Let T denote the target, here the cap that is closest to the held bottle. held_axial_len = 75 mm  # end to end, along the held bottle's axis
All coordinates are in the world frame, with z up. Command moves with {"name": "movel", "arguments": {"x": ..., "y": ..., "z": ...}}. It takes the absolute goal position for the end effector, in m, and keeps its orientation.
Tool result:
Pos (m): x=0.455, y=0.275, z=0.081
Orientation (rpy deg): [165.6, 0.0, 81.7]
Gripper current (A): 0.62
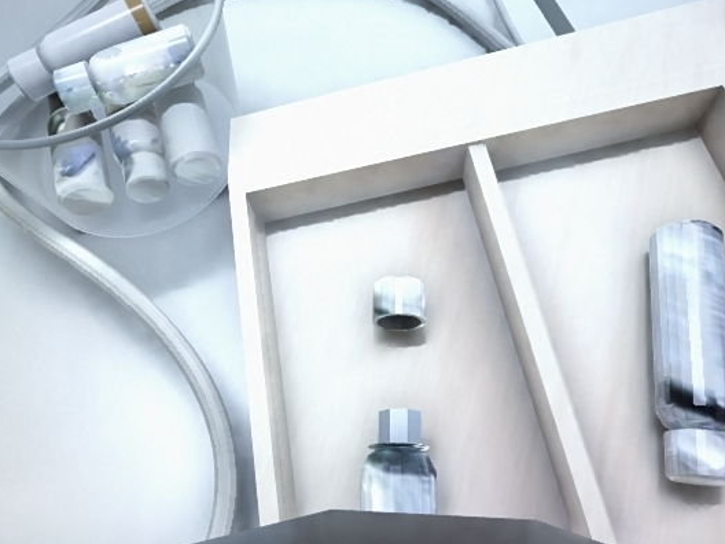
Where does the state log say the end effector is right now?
x=0.455, y=0.275, z=0.081
